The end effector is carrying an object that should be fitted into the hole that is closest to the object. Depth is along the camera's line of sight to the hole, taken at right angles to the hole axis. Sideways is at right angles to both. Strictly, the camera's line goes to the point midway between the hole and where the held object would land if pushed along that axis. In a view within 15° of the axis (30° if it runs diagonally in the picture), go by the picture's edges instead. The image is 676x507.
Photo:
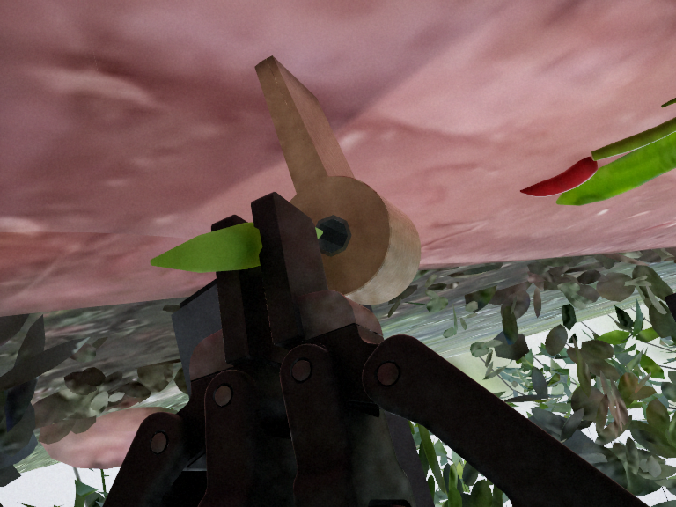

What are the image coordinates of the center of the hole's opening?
[331, 235]

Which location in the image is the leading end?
[321, 232]

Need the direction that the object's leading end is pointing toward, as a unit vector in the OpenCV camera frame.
[0.29, -0.10, 0.95]

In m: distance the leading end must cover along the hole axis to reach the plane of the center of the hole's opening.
0.004 m

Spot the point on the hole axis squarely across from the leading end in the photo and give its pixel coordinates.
[326, 233]

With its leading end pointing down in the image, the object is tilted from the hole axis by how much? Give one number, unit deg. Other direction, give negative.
-10

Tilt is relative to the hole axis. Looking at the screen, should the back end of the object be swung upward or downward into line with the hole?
upward

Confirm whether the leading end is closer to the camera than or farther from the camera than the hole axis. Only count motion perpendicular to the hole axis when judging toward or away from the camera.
Farther

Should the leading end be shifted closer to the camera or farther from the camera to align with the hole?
Closer

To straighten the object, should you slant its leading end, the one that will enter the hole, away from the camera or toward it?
toward

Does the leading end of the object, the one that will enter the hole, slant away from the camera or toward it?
away
